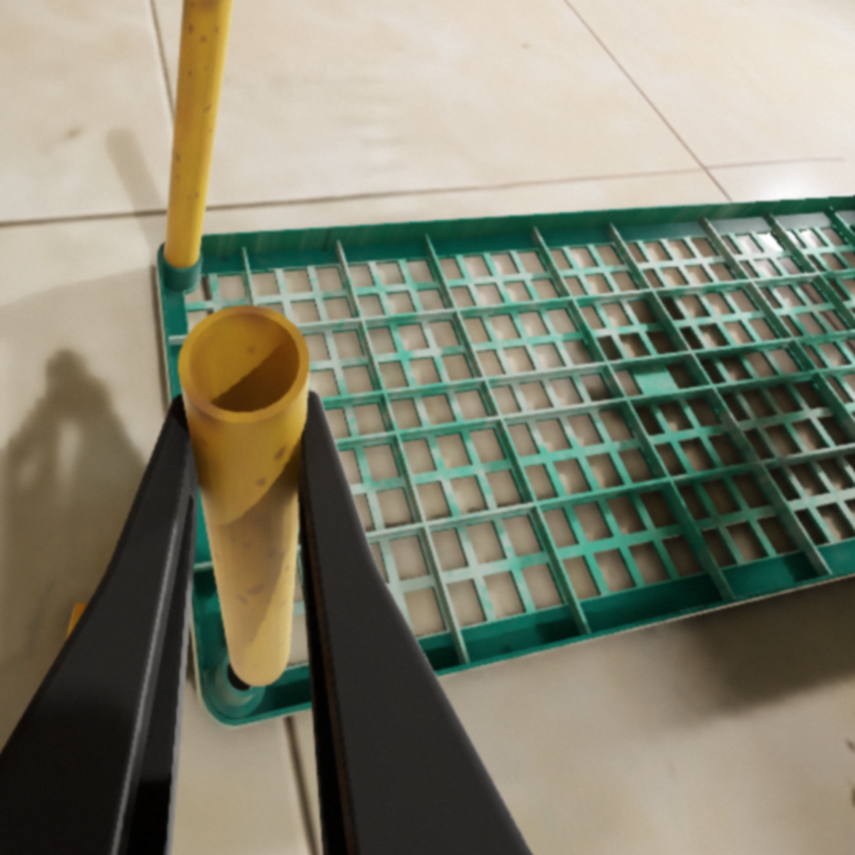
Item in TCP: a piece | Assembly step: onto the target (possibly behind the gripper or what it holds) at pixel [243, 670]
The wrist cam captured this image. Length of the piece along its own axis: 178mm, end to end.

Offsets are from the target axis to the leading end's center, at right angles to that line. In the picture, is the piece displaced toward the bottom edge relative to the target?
No

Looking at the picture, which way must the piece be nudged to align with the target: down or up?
Down

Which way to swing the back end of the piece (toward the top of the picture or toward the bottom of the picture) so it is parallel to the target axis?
down

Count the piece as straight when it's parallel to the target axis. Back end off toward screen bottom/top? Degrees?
Toward screen top, 3°

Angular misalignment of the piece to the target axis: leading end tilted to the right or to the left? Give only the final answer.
right

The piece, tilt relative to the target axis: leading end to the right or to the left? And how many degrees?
right, 9°
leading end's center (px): [259, 649]
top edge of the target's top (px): [244, 644]
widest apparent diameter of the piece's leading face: 72 px
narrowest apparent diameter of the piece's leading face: 60 px
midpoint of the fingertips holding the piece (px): [247, 405]
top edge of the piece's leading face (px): [260, 614]

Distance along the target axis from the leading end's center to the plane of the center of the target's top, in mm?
Can't tell exactly when looking along the axis: probably 28 to 61 mm. A side view would help.
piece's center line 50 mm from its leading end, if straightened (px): [284, 616]
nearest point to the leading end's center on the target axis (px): [257, 652]
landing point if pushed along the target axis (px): [245, 668]
